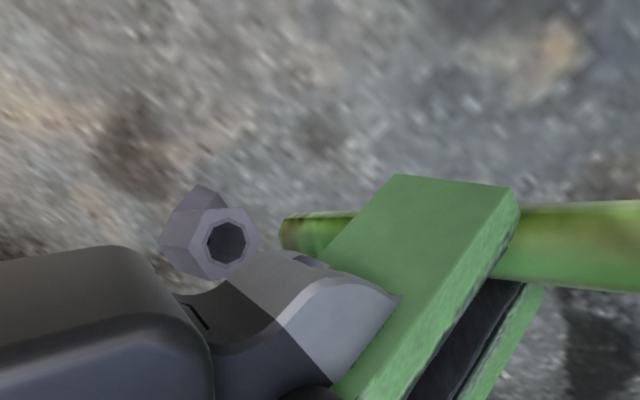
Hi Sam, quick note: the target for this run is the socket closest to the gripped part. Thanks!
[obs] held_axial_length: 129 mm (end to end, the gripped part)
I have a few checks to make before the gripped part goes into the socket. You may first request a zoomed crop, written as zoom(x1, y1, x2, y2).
zoom(180, 130, 380, 330)
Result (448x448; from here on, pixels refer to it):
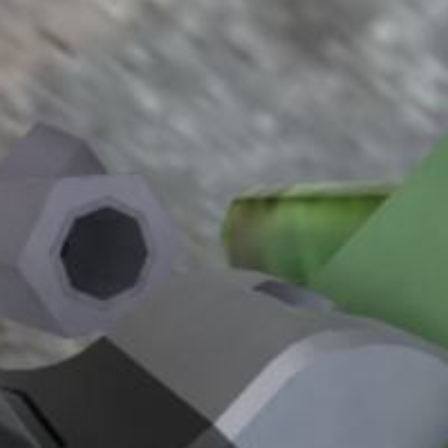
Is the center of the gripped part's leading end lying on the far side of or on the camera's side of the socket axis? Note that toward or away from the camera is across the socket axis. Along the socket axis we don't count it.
far side
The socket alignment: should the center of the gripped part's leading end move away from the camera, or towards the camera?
towards
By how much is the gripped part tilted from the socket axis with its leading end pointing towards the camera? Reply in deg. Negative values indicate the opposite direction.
4
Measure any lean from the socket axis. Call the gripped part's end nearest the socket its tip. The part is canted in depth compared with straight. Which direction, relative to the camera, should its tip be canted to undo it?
Away from the camera
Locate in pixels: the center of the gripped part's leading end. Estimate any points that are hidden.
(253, 235)
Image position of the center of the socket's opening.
(105, 253)
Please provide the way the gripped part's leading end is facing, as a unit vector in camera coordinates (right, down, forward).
[-0.69, 0.05, 0.72]
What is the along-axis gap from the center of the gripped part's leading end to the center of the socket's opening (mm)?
35.0
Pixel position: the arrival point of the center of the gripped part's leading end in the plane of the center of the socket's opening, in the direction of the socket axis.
(128, 229)
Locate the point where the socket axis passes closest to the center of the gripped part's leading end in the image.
(227, 266)
